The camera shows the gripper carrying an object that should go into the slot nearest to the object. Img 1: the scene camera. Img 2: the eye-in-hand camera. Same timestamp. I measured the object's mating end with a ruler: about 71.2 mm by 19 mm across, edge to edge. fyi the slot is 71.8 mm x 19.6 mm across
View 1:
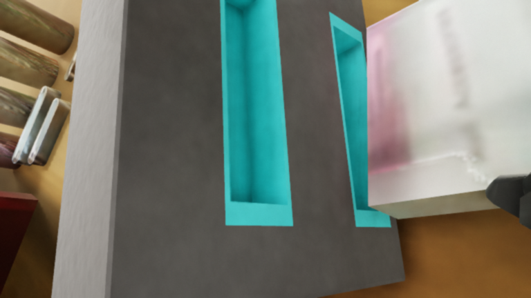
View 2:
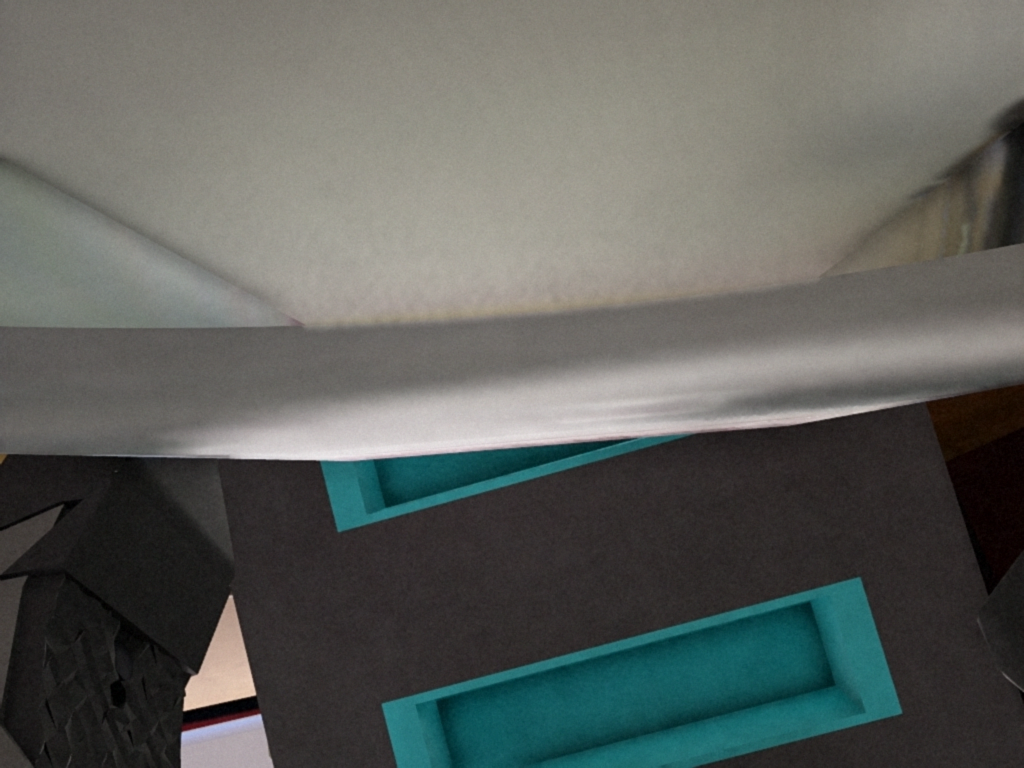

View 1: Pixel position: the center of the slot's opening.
[359, 116]

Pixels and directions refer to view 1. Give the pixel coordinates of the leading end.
[381, 117]

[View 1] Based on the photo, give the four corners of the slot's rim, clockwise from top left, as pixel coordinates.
[333, 25], [361, 42], [386, 211], [356, 209]

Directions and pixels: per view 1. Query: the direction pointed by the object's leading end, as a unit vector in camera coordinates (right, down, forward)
[-0.69, 0.21, 0.69]

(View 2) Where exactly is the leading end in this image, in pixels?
[562, 385]

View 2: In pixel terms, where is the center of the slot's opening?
[551, 404]

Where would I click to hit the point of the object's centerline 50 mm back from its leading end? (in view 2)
[571, 335]

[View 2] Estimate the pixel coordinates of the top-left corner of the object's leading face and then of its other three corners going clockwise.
[344, 346], [775, 309], [789, 425], [351, 460]

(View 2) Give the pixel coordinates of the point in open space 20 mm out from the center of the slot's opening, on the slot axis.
[548, 398]

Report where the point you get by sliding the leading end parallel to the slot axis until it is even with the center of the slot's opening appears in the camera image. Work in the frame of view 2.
[563, 388]

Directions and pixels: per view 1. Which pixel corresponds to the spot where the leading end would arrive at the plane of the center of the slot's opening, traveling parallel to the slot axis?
[363, 124]

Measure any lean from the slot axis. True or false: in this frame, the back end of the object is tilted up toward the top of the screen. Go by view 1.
False

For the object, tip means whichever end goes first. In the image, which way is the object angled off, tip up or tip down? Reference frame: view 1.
Tip up

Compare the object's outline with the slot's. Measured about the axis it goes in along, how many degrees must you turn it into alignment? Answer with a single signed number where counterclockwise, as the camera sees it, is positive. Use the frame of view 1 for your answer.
+11 degrees

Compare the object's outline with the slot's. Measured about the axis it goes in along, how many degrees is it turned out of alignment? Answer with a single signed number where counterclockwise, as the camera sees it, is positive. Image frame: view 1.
-11 degrees

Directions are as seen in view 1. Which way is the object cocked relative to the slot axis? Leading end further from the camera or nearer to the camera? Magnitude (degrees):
0°

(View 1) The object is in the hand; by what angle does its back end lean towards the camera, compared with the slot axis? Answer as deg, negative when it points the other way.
0

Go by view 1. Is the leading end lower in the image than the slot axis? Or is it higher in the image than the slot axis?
Lower

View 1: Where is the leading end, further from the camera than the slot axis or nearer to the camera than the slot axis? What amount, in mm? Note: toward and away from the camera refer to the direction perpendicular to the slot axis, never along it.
Further, 1.0 mm

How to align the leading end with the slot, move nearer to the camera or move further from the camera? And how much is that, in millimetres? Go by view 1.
Nearer, 1.0 mm
